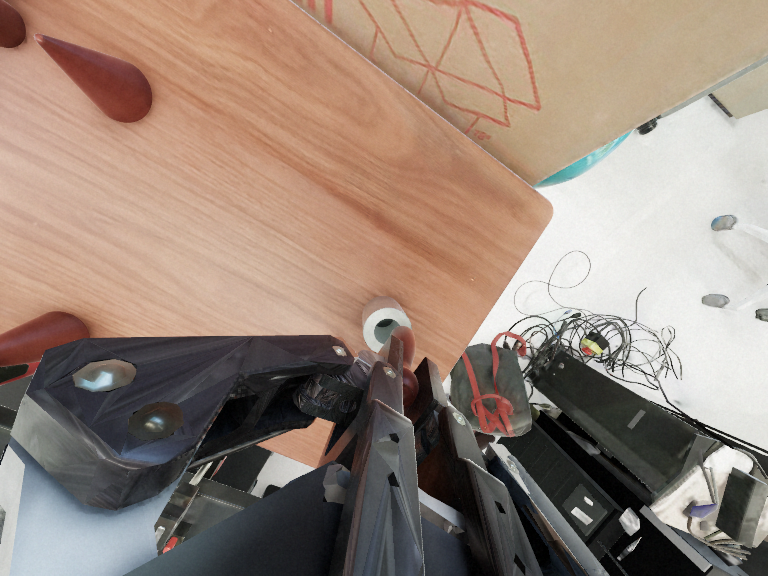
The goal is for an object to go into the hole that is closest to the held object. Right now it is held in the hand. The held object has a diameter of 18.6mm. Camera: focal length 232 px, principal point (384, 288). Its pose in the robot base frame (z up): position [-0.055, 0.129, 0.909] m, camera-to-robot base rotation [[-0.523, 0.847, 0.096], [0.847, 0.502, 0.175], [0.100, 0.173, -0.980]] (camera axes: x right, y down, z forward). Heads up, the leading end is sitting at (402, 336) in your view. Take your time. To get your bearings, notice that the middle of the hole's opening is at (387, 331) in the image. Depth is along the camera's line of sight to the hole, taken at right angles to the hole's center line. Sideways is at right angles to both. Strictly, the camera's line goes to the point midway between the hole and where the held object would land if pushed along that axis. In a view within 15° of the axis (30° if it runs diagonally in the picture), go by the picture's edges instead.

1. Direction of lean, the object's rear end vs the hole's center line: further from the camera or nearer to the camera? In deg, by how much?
5 degrees nearer
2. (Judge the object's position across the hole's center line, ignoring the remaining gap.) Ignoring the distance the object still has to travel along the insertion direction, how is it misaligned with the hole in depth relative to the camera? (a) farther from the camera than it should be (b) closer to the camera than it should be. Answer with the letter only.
a
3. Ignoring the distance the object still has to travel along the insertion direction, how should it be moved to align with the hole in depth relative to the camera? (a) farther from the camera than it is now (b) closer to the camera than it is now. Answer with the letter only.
b
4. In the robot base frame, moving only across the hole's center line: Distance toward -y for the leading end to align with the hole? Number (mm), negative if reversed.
10.3
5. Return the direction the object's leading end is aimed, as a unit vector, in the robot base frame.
[-0.09, 0.18, -0.98]
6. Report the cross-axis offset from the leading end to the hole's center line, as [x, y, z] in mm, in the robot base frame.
[2.8, -10.3, 0.0]
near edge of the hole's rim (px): (382, 319)
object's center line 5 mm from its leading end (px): (402, 339)
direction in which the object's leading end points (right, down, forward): [0.10, -0.15, 0.98]
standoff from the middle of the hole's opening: 3.8 mm
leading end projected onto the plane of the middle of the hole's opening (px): (401, 335)
